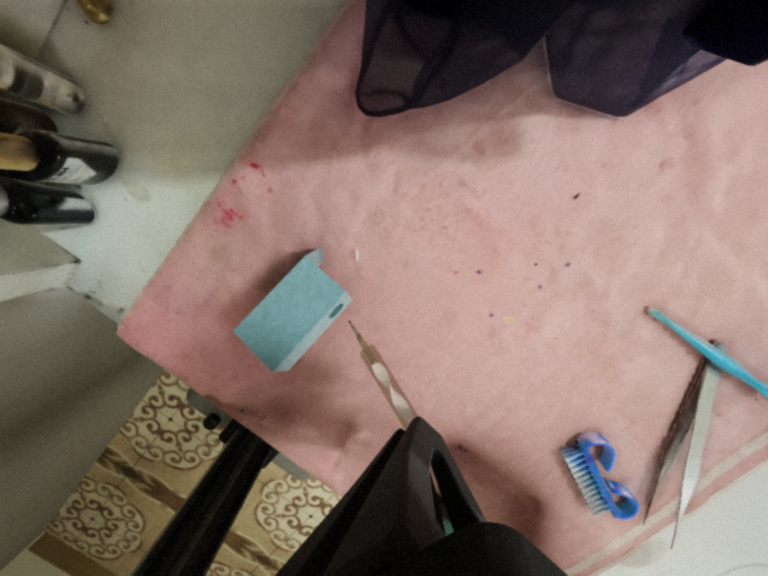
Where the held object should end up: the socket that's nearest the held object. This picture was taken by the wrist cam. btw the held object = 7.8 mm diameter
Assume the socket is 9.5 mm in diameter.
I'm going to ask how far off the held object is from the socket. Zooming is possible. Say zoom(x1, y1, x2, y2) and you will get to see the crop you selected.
zoom(320, 280, 420, 380)
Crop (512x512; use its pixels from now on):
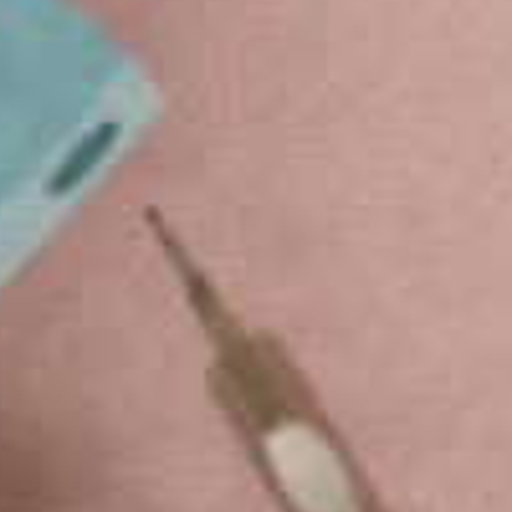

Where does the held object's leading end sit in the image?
[148, 208]

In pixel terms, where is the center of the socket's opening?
[83, 158]

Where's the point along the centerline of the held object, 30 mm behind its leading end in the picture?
[315, 479]

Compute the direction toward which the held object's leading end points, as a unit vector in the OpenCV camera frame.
[-0.53, -0.74, 0.41]

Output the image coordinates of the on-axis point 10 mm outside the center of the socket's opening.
[159, 227]

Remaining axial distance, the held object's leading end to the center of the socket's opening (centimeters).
0.8 cm

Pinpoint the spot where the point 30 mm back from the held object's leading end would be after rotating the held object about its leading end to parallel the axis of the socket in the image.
[387, 425]

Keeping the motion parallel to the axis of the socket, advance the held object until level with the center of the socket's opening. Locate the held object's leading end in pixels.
[87, 152]

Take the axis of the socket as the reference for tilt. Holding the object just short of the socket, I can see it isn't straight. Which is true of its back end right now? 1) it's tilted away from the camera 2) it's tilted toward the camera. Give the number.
2

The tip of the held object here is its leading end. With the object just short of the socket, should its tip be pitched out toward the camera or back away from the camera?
Out toward the camera

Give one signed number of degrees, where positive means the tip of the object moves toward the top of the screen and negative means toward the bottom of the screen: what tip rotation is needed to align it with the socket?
-14.7

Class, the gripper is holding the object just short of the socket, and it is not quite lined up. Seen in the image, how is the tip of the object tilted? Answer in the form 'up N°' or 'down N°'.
up 14.7°
